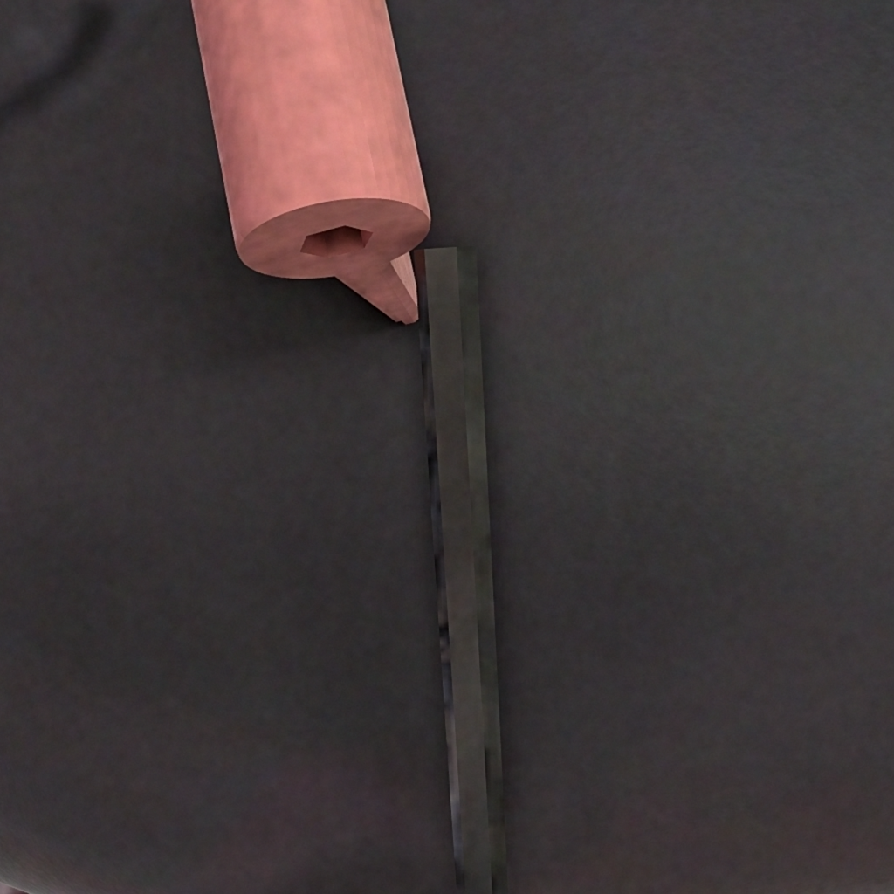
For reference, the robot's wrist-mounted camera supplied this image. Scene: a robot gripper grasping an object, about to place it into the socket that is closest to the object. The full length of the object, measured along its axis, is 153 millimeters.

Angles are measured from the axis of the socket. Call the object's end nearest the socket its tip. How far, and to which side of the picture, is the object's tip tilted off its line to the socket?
8° to the right

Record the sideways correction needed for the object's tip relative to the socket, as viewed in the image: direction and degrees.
Left, 8°

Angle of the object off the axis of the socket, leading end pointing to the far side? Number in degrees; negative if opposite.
-20

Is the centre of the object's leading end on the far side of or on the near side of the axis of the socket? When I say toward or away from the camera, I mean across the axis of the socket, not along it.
Far side
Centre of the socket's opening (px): [336, 242]
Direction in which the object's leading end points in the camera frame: [-0.06, -0.97, -0.23]
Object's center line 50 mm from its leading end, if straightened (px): [568, 832]
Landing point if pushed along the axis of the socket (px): [440, 228]
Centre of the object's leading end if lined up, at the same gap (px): [340, 261]
